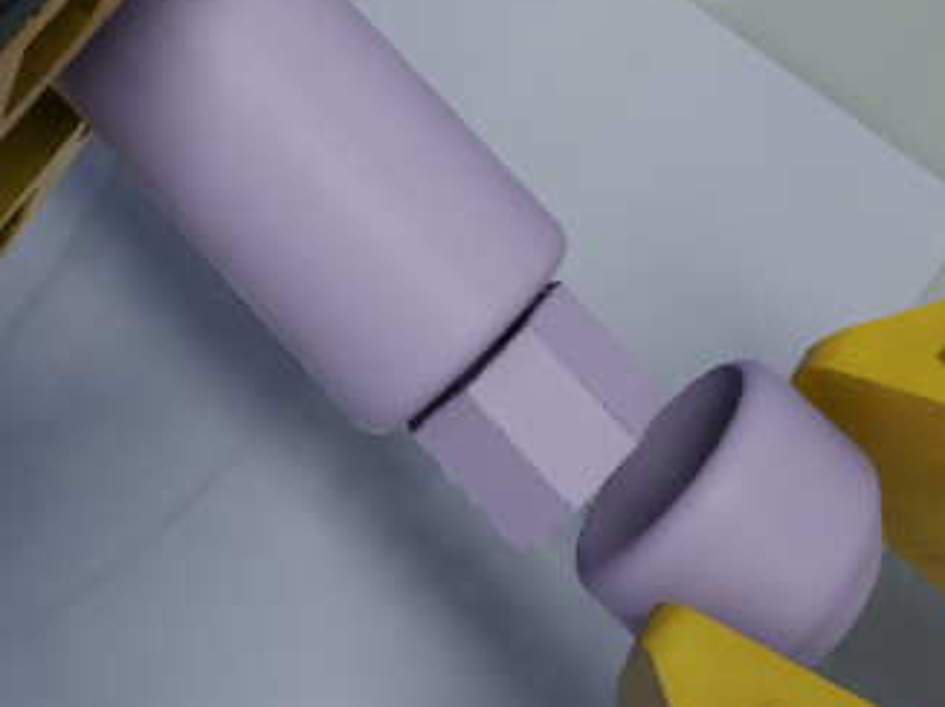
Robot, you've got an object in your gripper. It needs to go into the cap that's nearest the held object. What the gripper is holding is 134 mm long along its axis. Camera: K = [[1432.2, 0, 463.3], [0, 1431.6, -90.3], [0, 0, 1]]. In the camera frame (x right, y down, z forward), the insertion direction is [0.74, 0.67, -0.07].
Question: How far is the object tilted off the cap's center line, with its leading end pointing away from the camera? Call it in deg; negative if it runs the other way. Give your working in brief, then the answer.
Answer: If it were straight, the object would be seen about 76° from end-on
It's seen about 78° from end-on
Its tail end leans 78 - 76 = 2° further from the camera, so its leading end points nearer to the camera
Answer: -2
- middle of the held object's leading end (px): x=586, y=466
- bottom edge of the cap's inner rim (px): x=581, y=558
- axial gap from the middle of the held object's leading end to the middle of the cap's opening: 3.8 mm
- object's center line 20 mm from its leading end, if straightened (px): x=392, y=284
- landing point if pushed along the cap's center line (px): x=623, y=501
